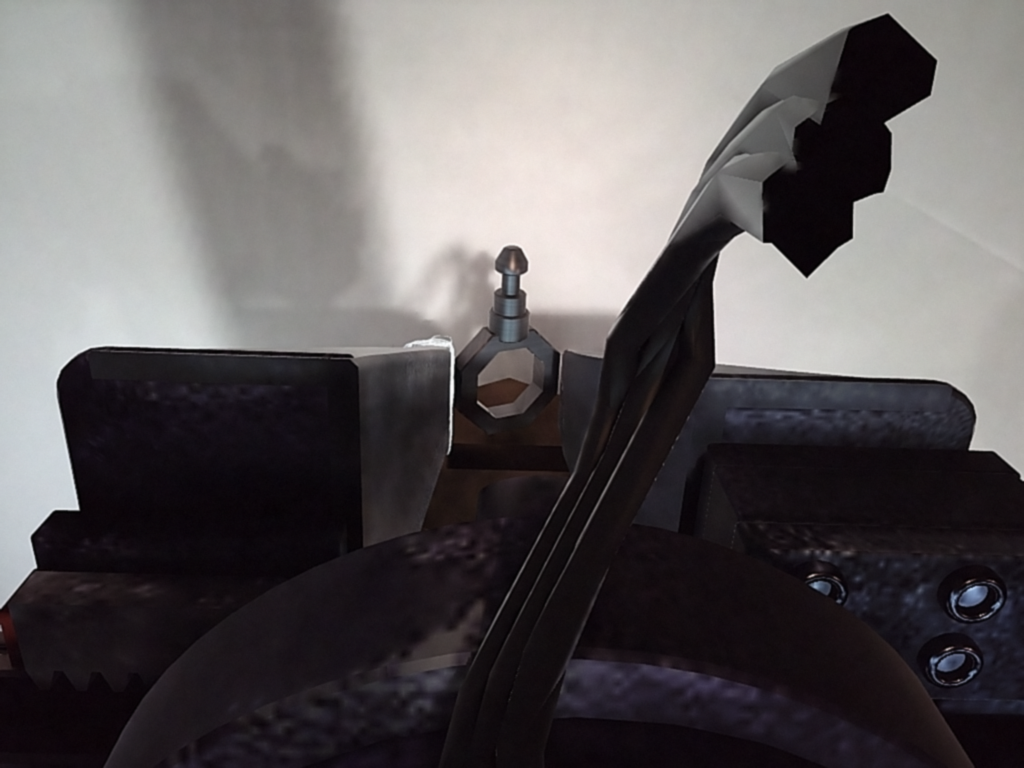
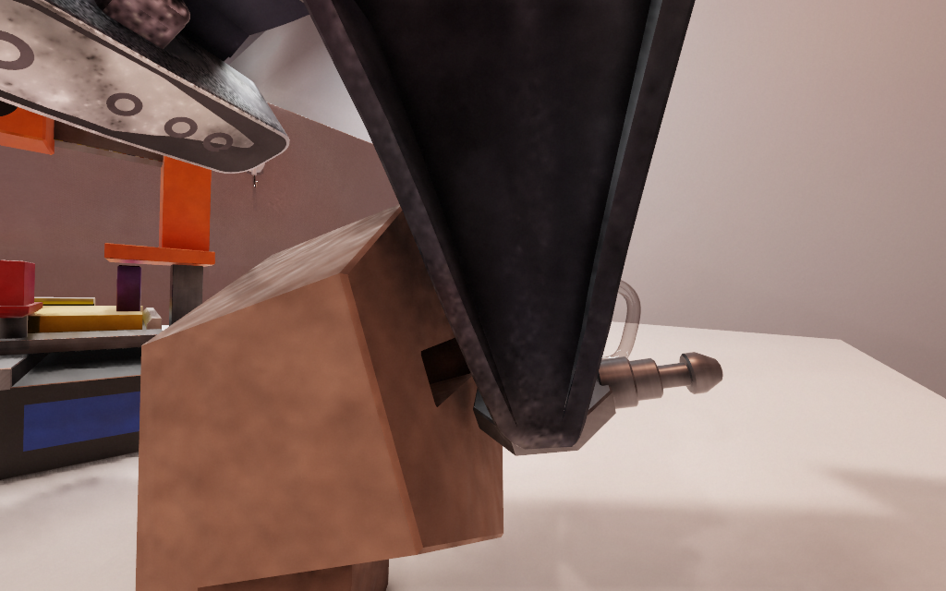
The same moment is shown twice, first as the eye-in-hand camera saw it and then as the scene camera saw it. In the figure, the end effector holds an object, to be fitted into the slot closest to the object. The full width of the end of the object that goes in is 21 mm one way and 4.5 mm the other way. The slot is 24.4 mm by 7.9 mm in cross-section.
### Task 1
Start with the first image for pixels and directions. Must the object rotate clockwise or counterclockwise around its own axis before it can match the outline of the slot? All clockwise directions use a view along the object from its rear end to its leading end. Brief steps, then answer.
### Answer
Across its leading end, its midline runs from (476, 431) to (530, 420)
Matched to the slot, that would run from (474, 425) to (533, 426)
So it's rolled about 25° counterclockwise
=> Clockwise
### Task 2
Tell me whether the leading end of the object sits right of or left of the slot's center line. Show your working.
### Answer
Leading end at (504, 426), slot at (510, 457)
Gap along the axis ≈ 2.1 mm
Pushed straight in, it lands at (503, 434)
Its miss has a component of 8.0 px left
Scale that way ≈ 5.11 px/mm
Offset = 8.0 / 5.11 = 1.6 mm
=> Left
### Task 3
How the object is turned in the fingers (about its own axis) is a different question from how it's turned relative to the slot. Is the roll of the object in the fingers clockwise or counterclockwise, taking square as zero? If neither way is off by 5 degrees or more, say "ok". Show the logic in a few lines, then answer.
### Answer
Across its leading end, its midline runs from (476, 431) to (530, 420)
Square in the fingers, that would run from (474, 425) to (533, 426)
So it's rolled about 24° counterclockwise
=> Counterclockwise
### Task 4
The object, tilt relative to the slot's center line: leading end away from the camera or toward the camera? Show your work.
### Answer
If it were straight, the object would be seen about 54° from end-on
It's seen about 60° from end-on
Its rear end leans 60 - 54 = 6° away from the camera, so its leading end points toward the camera
=> Toward
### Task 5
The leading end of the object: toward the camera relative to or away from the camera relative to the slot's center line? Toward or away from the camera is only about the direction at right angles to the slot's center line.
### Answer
Away
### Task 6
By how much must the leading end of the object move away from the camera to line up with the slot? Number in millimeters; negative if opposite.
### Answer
-7.2
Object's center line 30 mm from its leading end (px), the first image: (510, 281)
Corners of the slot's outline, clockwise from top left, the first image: (447, 443), (572, 446), (575, 472), (445, 468)
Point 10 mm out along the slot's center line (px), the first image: (512, 414)
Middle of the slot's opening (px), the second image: (453, 363)
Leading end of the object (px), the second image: (479, 400)
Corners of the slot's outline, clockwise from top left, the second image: (420, 351), (465, 333), (477, 371), (436, 408)
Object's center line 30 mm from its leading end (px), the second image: (670, 375)
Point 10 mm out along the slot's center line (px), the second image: (510, 347)
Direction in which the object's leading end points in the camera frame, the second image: [-0.95, 0.19, 0.24]
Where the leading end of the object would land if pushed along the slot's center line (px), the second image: (468, 403)
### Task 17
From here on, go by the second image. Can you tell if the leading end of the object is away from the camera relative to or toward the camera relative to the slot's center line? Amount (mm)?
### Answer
Away, 2.4 mm
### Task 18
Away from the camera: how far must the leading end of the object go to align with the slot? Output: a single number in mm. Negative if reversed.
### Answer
-2.4
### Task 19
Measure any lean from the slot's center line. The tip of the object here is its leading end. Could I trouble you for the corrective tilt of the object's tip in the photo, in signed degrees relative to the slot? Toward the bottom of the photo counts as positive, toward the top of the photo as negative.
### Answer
+6°
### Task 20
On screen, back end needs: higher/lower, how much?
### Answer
Higher, 6°
